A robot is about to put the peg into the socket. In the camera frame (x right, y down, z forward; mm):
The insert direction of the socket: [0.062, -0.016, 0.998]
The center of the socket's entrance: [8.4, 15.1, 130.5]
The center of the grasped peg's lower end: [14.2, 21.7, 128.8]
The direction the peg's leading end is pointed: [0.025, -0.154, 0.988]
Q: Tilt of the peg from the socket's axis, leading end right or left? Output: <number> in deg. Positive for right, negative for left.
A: -2

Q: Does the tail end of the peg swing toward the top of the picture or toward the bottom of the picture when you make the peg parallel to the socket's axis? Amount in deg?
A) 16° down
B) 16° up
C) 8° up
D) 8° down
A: C

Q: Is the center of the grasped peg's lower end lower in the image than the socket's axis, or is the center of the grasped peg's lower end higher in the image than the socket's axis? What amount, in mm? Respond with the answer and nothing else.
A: Lower, 6.6 mm

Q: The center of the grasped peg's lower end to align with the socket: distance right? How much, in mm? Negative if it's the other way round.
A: -5.9
